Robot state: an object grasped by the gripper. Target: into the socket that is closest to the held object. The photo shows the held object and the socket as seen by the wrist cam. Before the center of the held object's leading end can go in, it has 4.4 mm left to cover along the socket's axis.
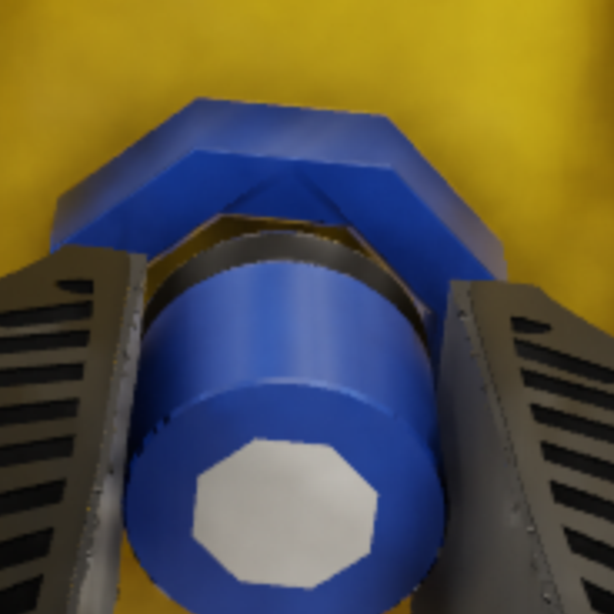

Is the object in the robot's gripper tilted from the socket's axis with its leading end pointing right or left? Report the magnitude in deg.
0.0°
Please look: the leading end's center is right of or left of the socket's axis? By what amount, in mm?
Right, 1 mm
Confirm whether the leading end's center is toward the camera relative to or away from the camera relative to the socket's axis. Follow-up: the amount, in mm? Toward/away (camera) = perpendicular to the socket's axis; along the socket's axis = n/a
Toward, 5 mm
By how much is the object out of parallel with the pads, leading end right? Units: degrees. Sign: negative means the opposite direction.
-0.5
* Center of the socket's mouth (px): (268, 354)
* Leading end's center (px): (280, 338)
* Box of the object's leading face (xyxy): [143, 221, 419, 450]
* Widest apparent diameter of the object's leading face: 276 px
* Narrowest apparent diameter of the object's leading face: 228 px
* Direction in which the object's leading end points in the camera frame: [0.06, -0.37, 0.93]
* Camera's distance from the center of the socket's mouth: 16.8 cm
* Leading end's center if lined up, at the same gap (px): (268, 389)
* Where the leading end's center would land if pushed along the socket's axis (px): (279, 304)
